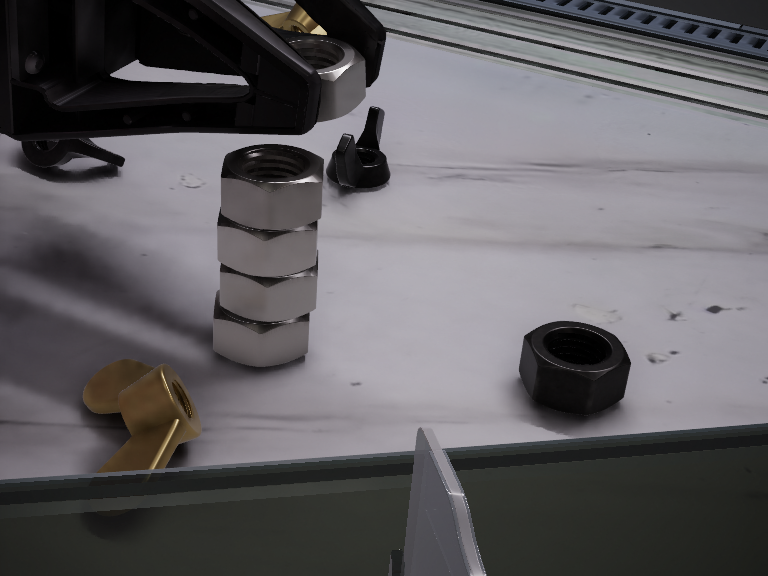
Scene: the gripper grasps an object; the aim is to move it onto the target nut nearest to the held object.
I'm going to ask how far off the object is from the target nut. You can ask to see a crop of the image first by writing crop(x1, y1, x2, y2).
crop(200, 50, 450, 300)
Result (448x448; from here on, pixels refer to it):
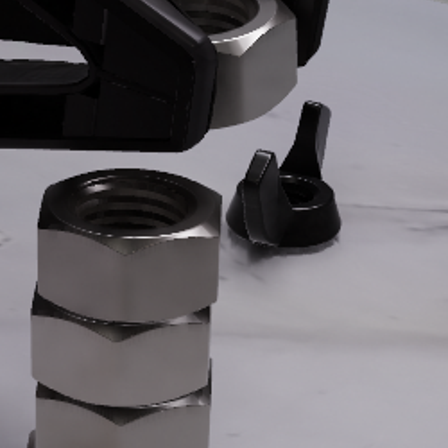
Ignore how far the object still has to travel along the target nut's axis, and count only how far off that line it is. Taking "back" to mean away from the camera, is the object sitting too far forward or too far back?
too far back
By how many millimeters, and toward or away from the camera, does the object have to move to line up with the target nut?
11.6 mm toward the camera.
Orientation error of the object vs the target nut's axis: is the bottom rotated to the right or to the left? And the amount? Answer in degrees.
right, 5.1°
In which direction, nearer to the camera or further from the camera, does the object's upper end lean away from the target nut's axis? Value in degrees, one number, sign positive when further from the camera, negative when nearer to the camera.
-5.0
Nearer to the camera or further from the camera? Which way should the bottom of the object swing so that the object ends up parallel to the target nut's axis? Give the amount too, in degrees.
nearer, 5.0°
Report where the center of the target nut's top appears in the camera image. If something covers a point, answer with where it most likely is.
(134,200)
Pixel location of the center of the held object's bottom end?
(197,92)
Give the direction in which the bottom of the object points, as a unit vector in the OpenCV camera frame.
[0.01, 0.82, 0.58]
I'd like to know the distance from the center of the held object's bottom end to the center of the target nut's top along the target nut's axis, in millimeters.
10.9 mm
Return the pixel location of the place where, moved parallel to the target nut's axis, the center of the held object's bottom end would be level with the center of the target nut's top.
(193,168)
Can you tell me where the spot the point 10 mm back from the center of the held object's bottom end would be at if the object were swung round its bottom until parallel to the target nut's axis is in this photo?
(200,20)
